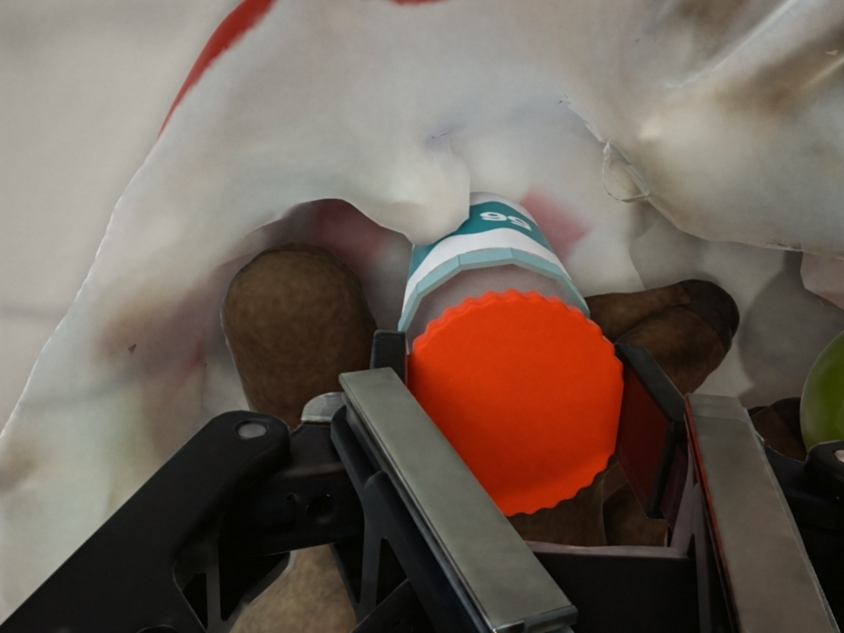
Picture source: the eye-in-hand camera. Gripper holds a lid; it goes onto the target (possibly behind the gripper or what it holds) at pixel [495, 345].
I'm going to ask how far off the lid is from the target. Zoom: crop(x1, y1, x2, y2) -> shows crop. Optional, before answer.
crop(310, 110, 740, 540)
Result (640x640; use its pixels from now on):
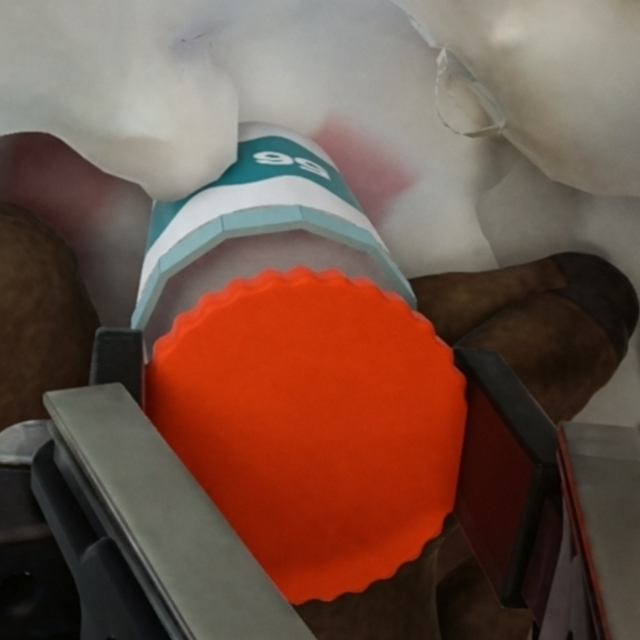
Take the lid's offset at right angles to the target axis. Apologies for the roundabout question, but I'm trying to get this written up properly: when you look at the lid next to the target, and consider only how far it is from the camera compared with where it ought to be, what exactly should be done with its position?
Move it closer to the camera
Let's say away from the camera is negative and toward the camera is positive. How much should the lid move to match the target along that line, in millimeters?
+8.6 mm
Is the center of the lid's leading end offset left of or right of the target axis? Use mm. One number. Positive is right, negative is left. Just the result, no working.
0.5
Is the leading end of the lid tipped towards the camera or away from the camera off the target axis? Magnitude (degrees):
16.4° away
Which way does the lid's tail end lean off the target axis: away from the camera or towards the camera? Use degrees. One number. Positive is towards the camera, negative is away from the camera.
16.4
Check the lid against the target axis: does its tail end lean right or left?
Right
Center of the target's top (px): (276, 350)
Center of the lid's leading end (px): (295, 429)
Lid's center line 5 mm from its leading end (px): (300, 440)
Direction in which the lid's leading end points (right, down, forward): [-0.04, -0.23, 0.97]
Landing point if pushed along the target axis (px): (287, 393)
